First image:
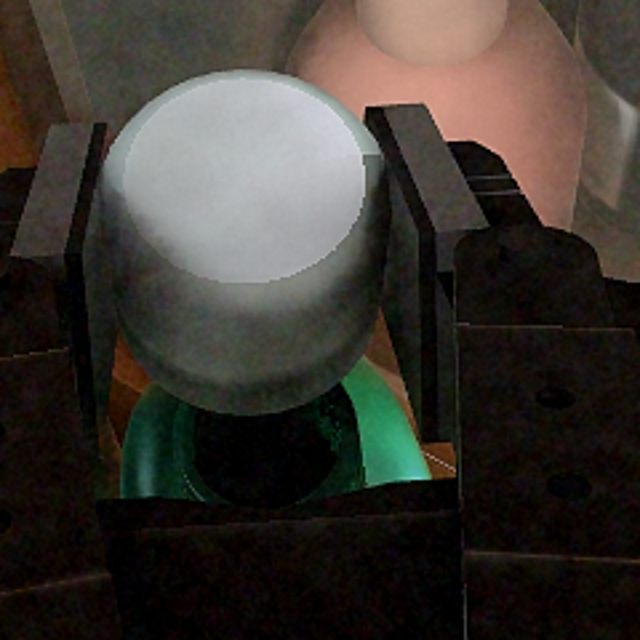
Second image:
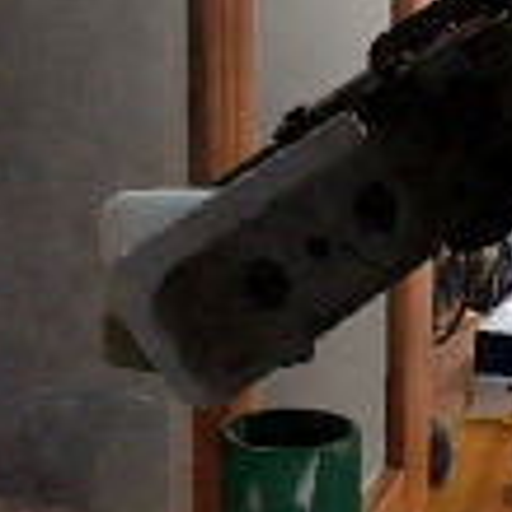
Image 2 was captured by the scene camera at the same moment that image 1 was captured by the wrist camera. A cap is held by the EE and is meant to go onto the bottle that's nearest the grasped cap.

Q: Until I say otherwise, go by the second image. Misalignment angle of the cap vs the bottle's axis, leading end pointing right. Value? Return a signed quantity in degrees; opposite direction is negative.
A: -1

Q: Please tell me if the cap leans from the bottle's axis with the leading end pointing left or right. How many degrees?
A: 1° left

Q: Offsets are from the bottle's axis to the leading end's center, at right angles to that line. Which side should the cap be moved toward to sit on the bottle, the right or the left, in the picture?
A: right

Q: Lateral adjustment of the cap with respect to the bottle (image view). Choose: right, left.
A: Right

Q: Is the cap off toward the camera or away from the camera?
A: toward the camera

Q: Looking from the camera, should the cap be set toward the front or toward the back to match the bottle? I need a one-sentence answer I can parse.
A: It should be set toward the back.

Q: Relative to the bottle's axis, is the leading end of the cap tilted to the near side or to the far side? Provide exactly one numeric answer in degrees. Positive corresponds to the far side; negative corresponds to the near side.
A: -5

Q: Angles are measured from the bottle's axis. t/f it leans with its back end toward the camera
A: false
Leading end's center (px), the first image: x=247, y=288
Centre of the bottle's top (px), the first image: x=264, y=433
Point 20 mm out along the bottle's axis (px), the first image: x=247, y=353
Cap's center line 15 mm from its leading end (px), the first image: x=245, y=220
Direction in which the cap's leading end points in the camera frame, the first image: [0.03, 0.65, 0.76]
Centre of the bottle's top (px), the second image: x=289, y=429
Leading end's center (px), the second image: x=210, y=355
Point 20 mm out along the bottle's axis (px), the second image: x=289, y=301
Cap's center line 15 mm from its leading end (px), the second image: x=210, y=254
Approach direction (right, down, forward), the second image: [0.00, 0.99, 0.12]
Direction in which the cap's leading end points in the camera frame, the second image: [-0.01, 1.00, 0.03]
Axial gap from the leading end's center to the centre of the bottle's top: 12.5 mm
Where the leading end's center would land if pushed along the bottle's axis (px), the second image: x=211, y=436
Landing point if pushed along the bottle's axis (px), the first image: x=257, y=339
